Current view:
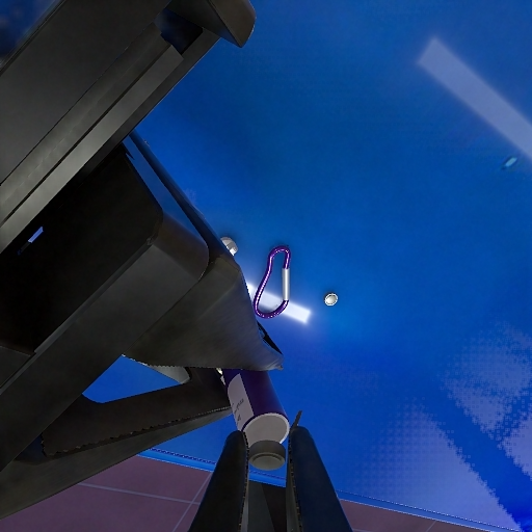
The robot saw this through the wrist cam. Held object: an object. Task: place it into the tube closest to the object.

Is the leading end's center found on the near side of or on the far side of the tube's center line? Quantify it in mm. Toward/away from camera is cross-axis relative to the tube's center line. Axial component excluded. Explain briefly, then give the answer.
Leading end at (267, 449), tube at (266, 432)
Gap along the axis ≈ 4.8 mm
Pushed straight in, it lands at (262, 433)
Its miss has a component of 0.1 px to the far side
Scale that way ≈ 2.9 px/mm
Offset = 0.1 / 2.9 = 0.0 mm
Final answer: 0.0 mm

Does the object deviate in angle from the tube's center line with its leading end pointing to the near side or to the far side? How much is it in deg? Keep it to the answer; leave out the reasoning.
Near side, 10 degrees

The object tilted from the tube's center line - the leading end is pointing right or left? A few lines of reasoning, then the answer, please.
Leading end at (267, 449)
10 mm back along its center line: (266, 492)
If it were straight, that would be at (279, 485)
The difference has a component of 14.3 px left
At about 4.64 px/mm, that's 14.3 / 4.64 = 3.1 mm
Its rear end leans asin(3.1 / 10) = 18° that way, so its leading end points right
Final answer: Right
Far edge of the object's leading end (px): (271, 458)
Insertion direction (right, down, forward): [-0.25, -0.40, 0.88]
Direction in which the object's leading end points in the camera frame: [0.02, -0.61, 0.79]
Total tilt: 20 degrees
